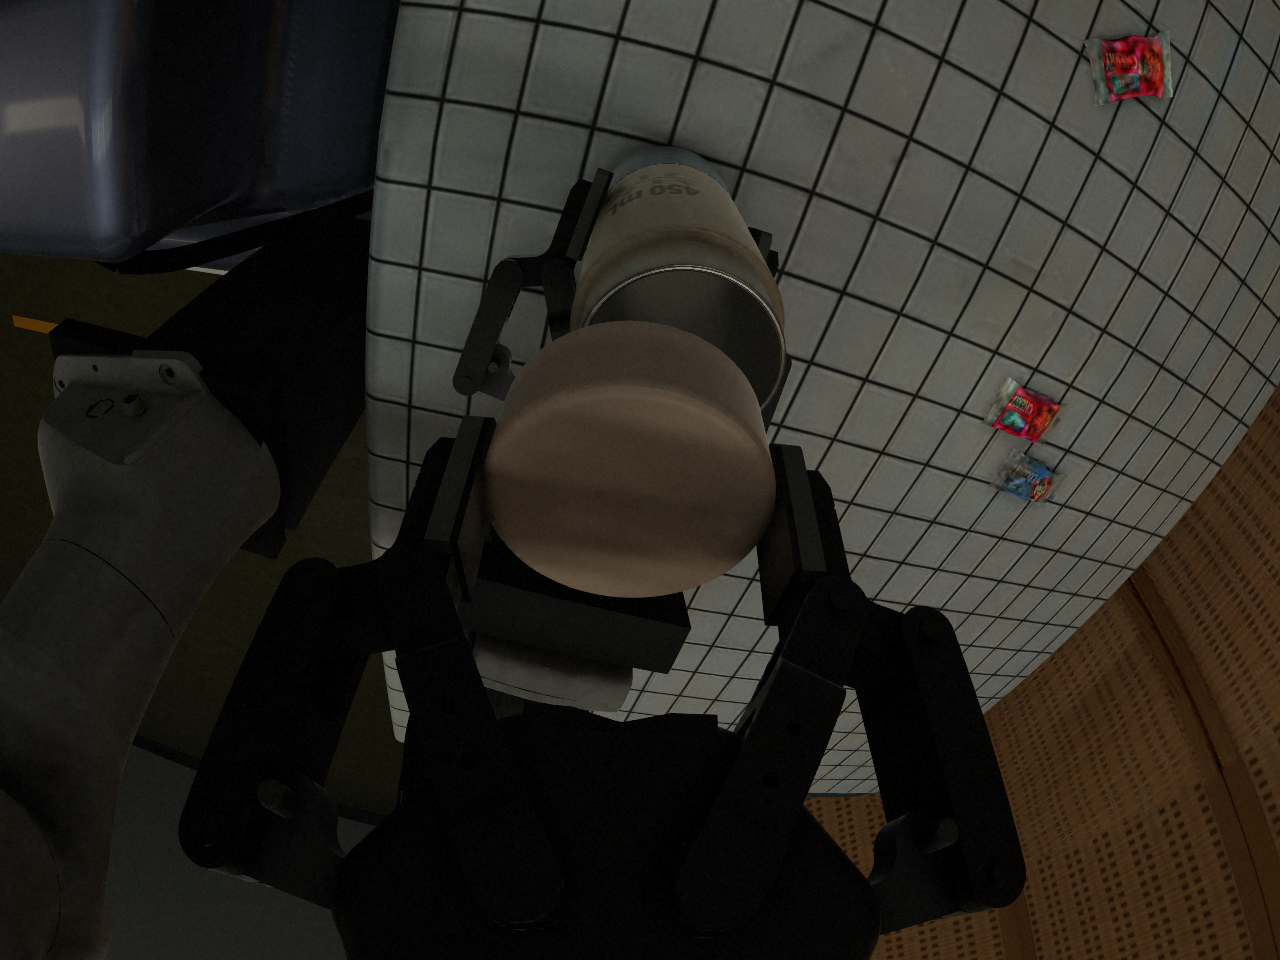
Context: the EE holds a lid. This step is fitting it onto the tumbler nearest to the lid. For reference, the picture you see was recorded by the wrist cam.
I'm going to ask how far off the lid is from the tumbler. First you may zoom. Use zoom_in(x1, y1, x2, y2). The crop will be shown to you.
zoom_in(490, 80, 970, 560)
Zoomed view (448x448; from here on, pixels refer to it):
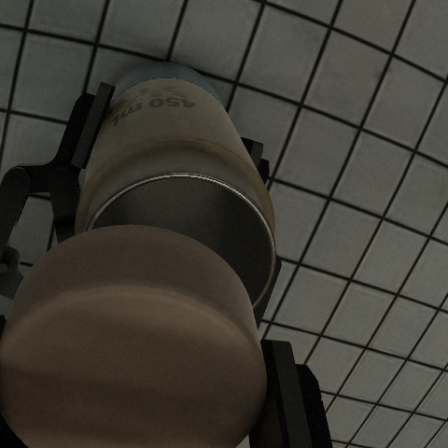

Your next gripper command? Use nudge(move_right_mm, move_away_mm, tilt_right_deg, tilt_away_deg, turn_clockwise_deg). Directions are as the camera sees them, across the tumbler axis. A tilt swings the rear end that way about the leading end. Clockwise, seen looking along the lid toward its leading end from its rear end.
nudge(13.3, -7.7, 1, -1, 0)

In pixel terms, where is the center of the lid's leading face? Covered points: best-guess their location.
(132, 333)

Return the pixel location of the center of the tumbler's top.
(179, 265)

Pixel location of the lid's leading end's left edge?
(13, 336)

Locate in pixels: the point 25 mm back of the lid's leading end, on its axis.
(128, 400)

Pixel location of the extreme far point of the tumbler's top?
(179, 344)

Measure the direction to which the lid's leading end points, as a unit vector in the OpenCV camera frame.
[0.02, -0.66, 0.75]

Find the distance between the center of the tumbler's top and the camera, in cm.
16.4 cm

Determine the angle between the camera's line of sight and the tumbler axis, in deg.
29.5°

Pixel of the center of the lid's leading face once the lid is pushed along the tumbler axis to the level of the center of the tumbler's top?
(133, 289)

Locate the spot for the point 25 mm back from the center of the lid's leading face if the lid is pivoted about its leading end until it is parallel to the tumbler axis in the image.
(130, 398)

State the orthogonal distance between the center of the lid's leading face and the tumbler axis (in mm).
15.3 mm
